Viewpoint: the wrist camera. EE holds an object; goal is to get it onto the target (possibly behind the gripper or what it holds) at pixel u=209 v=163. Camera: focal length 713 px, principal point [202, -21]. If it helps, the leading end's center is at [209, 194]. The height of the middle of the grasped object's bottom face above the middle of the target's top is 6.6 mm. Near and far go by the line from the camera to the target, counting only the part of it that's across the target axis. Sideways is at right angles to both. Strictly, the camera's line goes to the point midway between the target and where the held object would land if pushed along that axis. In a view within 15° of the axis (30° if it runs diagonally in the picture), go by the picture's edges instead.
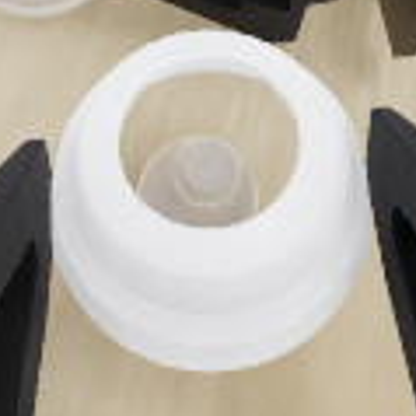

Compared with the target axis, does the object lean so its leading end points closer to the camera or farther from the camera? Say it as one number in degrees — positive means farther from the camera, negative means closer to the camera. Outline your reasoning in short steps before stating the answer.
If it were straight, the object would be seen about 15° from end-on
It's seen about 19° from end-on
Its top leans 19 - 15 = 4° farther from the camera, so its leading end points closer to the camera
Final answer: -4
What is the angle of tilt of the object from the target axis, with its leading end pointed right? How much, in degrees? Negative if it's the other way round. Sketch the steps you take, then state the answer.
Leading end at [209, 194]
20 mm back along its center line: [208, 146]
If it were straight, that would be at [223, 159]
The difference has a component of 18.7 px left
At about 7.13 px/mm, that's 18.7 / 7.13 = 2.6 mm
Its top leans asin(2.6 / 20) = 7° that way, so its leading end points right
Final answer: 7
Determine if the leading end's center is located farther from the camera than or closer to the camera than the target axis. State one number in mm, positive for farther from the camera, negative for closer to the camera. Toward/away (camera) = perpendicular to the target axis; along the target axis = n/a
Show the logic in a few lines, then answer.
Leading end at [209, 194], target at [209, 163]
Gap along the axis ≈ 6.6 mm
Pushed straight on, it lands at [205, 204]
Its miss has a component of 39.5 px closer to the camera
Scale that way ≈ 5.7 px/mm
Offset = 39.5 / 5.7 = 6.9 mm
Final answer: -6.9
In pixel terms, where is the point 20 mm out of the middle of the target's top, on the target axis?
[222, 126]
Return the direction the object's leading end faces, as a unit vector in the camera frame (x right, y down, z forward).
[0.01, 0.59, 0.81]
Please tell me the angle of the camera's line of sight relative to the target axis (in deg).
17°
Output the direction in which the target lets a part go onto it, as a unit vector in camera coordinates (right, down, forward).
[-0.09, 0.51, 0.86]
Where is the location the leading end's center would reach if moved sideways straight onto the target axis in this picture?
[213, 152]
